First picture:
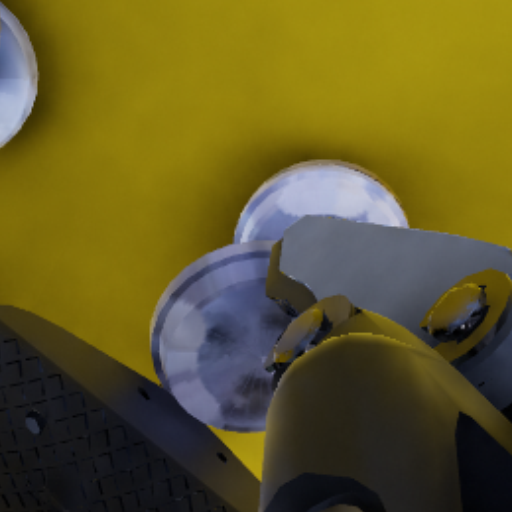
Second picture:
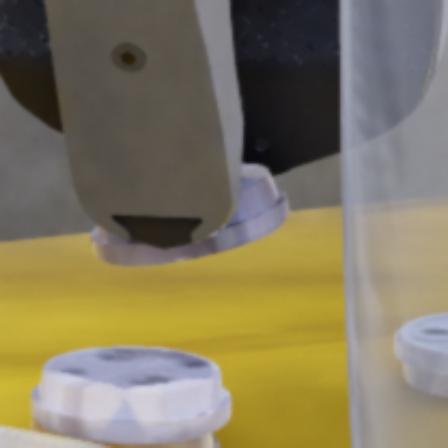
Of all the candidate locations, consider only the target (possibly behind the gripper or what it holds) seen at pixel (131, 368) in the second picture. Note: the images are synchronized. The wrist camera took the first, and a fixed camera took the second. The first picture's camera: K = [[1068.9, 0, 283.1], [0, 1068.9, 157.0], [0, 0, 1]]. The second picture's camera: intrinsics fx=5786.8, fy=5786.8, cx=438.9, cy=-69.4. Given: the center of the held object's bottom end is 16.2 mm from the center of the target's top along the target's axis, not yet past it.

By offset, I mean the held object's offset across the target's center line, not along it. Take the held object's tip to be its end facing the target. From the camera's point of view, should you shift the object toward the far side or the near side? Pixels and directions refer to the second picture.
The near side
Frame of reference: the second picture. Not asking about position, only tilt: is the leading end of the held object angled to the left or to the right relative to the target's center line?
right
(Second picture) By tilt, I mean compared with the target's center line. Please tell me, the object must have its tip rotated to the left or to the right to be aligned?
To the left.
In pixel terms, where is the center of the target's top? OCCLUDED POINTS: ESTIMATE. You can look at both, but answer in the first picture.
(323, 266)
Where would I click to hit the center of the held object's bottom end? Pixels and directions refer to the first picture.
(252, 326)
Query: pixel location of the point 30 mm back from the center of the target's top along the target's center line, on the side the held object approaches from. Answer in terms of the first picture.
(331, 377)
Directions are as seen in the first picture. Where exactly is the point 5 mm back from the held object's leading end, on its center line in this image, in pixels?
(258, 350)
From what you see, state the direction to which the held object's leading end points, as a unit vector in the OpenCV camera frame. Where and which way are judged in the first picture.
[-0.19, -0.44, 0.88]
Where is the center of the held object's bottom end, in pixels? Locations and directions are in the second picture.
(193, 237)
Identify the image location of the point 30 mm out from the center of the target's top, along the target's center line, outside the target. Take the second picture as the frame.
(137, 142)
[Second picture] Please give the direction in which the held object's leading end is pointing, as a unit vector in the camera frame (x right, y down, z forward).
[0.20, 0.96, 0.18]
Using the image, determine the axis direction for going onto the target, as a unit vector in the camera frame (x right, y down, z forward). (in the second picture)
[-0.03, 0.98, 0.18]
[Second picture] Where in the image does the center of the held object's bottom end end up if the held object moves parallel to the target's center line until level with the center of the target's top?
(189, 358)
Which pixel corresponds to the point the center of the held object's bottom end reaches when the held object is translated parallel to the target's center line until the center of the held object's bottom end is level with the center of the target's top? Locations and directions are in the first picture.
(256, 272)
